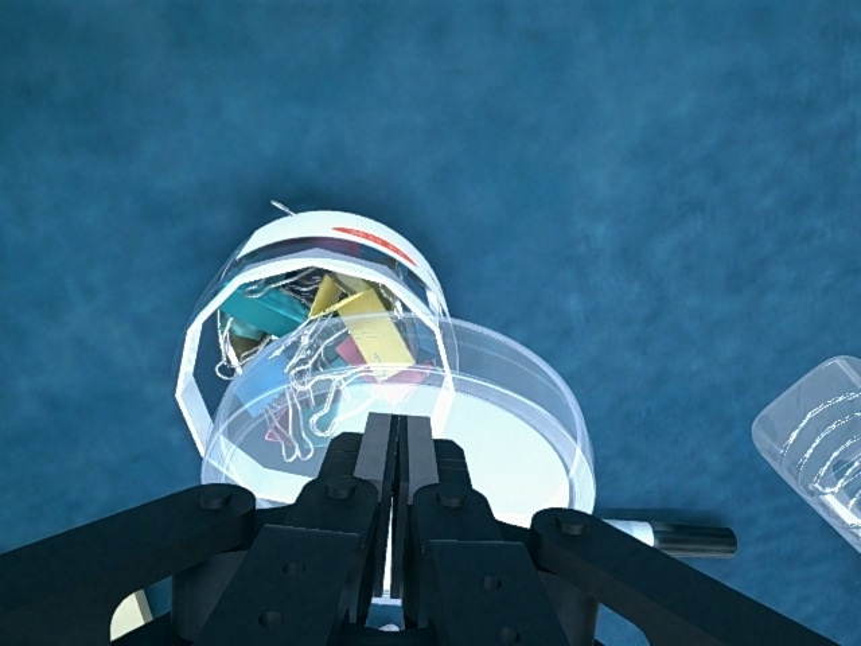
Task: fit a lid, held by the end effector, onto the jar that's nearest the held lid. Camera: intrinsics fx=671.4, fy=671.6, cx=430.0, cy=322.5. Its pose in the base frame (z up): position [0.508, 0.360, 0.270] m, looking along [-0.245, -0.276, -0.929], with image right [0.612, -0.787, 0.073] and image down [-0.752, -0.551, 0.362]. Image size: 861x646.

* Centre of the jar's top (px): [317, 394]
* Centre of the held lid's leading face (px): [402, 451]
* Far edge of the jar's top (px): [313, 508]
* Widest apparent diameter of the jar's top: 275 px
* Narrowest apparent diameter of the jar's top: 240 px
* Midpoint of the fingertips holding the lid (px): [395, 468]
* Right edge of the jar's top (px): [453, 401]
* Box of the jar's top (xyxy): [179, 264, 451, 506]
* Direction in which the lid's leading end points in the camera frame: [0.02, -0.64, 0.77]
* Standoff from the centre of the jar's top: 42.5 mm
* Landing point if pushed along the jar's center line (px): [398, 383]
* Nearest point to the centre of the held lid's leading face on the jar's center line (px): [304, 465]
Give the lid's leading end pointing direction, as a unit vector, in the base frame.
[0.30, 0.12, -0.95]
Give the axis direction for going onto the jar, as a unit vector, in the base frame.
[0.00, 0.00, -1.00]
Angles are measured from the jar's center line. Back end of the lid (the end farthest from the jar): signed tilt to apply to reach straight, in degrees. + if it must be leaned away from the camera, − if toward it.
-18.6°
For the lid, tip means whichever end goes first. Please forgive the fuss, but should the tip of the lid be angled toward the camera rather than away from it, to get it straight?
No
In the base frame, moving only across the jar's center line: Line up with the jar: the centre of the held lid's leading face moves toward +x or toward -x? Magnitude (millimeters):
-x, 19.1 mm
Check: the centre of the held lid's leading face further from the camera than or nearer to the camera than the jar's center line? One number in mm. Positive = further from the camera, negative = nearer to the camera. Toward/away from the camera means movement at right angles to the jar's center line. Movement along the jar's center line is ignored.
-5.7
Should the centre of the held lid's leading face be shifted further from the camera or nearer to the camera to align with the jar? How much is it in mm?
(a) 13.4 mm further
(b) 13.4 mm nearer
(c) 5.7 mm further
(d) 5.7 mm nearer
c
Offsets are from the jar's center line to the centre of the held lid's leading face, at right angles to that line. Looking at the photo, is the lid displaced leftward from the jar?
No
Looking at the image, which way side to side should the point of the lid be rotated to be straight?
Left
